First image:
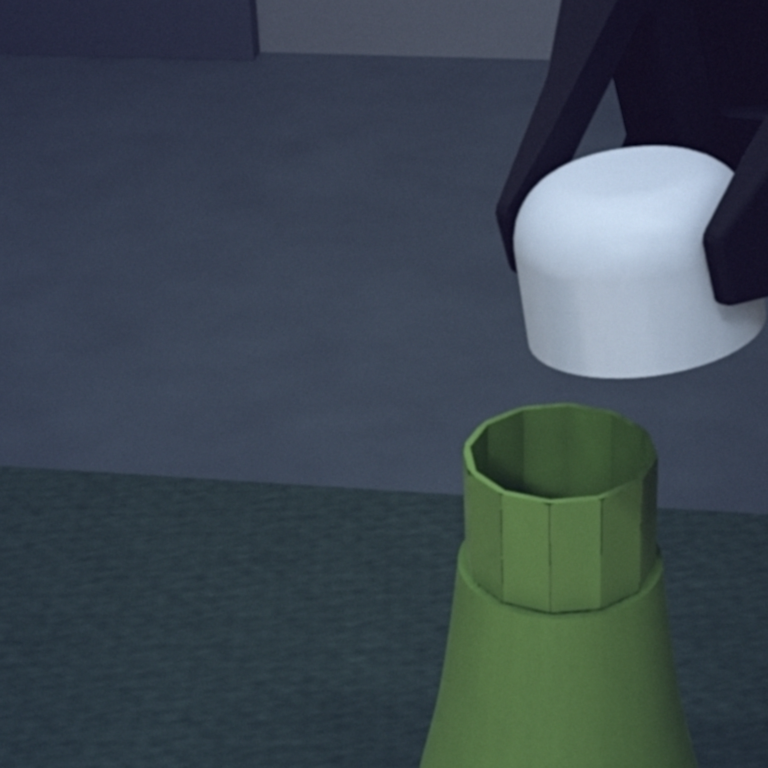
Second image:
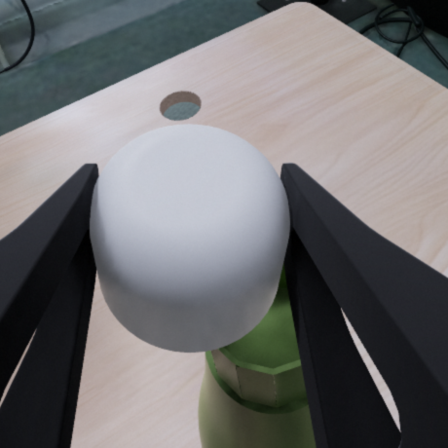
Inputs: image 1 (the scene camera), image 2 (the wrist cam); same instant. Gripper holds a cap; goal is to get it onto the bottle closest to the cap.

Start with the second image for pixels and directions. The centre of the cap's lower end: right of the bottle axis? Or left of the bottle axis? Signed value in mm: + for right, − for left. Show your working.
Bottom at (188, 258), bottle at (264, 300)
Gap along the axis ≈ 30.9 mm
Pushed straight on, it lands at (204, 316)
Its miss has a component of 62.3 px left
Scale that way ≈ 3.58 px/mm
Offset = 62.3 / 3.58 = 17.4 mm
So: -17.4
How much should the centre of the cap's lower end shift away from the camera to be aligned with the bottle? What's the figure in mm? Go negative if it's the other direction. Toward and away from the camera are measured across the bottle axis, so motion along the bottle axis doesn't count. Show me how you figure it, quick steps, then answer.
The second image: bottom at (188, 258), bottle at (264, 300)
The first image: bottom at (646, 327), bottle at (559, 451)
Let g be the gap along the axis, d the offset away from the second image's camera, and s the offset to the right in the second image
s ≈ -17.4 mm
In the second image it looks 10.1 mm out along the axis: 0.43 g + 0.89 d + 0.11 s = 10.1
In the first image it looks 22.6 mm out along the axis: 0.86 g - 0.45 d + 0.26 s = 22.6
Solving: g = 30.8 mm, d = -1.4 mm
So: +1.4
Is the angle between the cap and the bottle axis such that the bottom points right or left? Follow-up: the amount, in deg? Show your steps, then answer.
Bottom at (188, 258)
30 mm back along its center line: (191, 178)
If it were straight, that would be at (167, 180)
The difference has a component of 23.2 px right
At about 4.92 px/mm, that's 23.2 / 4.92 = 4.7 mm
Its rear end leans asin(4.7 / 30) = 9° that way, so its bottom points left
So: Left, 9°
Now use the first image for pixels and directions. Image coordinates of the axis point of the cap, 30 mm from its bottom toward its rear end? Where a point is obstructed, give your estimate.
(625, 172)
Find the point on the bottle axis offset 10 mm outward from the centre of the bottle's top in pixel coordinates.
(559, 406)
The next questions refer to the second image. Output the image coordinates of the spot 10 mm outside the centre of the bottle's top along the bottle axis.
(263, 283)
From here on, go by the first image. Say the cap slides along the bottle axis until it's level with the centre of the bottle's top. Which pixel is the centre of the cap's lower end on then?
(643, 471)
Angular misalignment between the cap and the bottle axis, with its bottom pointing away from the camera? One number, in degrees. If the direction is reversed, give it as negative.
-5
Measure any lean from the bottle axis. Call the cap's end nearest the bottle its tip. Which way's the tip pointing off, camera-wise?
Toward the camera.
